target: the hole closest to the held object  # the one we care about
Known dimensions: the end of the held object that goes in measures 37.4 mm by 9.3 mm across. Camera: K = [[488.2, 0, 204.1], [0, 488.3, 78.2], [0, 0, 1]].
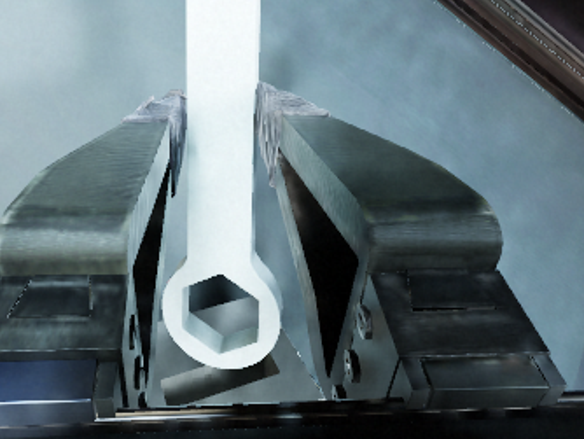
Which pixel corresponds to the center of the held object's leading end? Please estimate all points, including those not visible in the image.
(221, 358)
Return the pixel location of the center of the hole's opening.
(220, 376)
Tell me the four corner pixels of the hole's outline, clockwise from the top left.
(159, 380), (266, 346), (280, 372), (168, 410)
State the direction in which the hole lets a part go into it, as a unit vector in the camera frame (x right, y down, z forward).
[0.00, 0.94, 0.35]
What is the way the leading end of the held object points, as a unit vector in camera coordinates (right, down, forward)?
[0.00, 0.99, 0.17]
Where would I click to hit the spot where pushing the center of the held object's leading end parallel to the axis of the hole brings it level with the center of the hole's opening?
(221, 377)
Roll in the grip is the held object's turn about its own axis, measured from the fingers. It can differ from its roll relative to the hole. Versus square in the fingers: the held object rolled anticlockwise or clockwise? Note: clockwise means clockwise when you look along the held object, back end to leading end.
clockwise
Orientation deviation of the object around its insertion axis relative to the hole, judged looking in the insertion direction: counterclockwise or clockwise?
clockwise
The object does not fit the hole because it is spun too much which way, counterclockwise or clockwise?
clockwise
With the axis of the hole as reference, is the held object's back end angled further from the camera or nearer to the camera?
further
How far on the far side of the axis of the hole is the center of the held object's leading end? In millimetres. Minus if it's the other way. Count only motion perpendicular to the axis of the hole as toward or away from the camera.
-0.2
